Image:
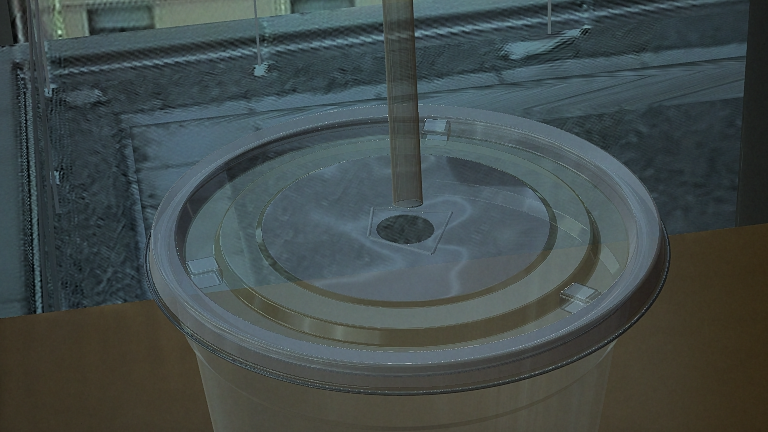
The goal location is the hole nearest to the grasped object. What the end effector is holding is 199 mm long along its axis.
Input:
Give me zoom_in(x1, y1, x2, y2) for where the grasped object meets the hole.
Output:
zoom_in(250, 0, 530, 280)
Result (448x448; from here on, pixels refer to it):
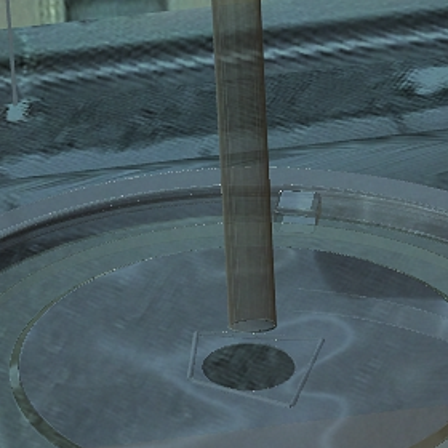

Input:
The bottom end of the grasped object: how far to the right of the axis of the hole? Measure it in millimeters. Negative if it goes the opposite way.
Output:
-0.9

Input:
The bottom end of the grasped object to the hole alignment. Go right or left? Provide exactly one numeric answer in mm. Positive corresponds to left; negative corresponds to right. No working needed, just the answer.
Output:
-0.9

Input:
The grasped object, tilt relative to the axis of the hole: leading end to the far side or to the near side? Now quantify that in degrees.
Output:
near side, 14°

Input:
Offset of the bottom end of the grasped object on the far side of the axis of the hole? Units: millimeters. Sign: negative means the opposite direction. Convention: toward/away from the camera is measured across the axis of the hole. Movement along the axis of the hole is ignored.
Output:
+4.0
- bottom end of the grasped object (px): (252, 326)
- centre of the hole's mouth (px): (261, 363)
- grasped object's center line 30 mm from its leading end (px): (240, 84)
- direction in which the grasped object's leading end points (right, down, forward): [0.05, 0.96, 0.28]
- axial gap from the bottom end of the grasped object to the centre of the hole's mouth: 2.8 mm
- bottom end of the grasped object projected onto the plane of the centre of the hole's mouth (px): (253, 346)
